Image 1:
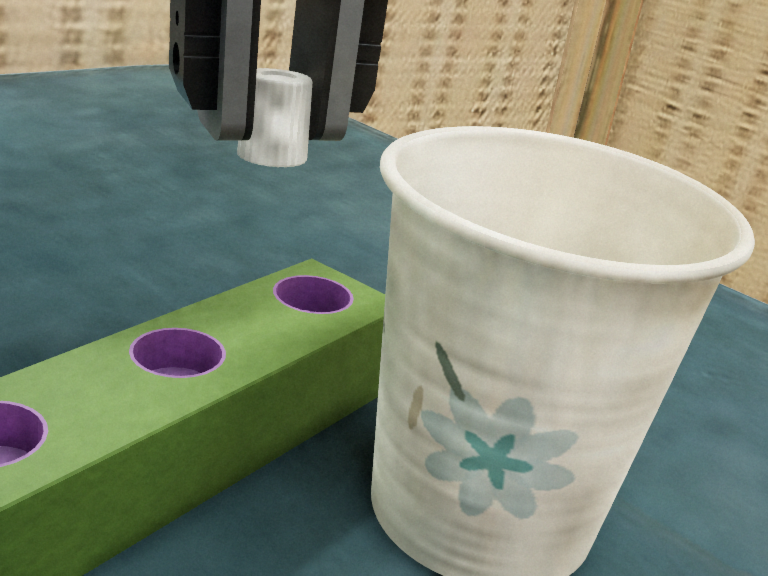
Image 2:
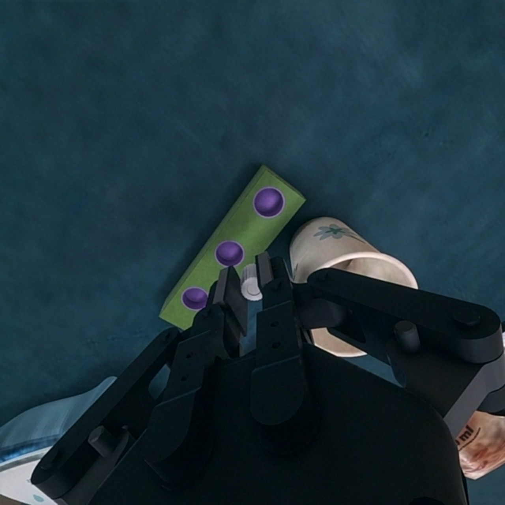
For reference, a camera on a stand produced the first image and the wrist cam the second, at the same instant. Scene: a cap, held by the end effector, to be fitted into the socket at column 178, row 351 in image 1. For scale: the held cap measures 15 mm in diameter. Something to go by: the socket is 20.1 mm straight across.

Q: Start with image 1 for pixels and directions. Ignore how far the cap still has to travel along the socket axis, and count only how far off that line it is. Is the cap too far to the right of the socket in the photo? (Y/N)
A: Y
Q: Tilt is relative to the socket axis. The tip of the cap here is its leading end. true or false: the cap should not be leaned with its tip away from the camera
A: false
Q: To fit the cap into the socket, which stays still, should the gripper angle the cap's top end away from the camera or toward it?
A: Angle the top end 4 degrees toward the camera.
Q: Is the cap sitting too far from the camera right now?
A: Yes
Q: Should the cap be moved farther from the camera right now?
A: No
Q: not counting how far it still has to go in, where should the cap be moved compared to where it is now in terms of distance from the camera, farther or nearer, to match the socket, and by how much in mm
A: nearer, 6 mm
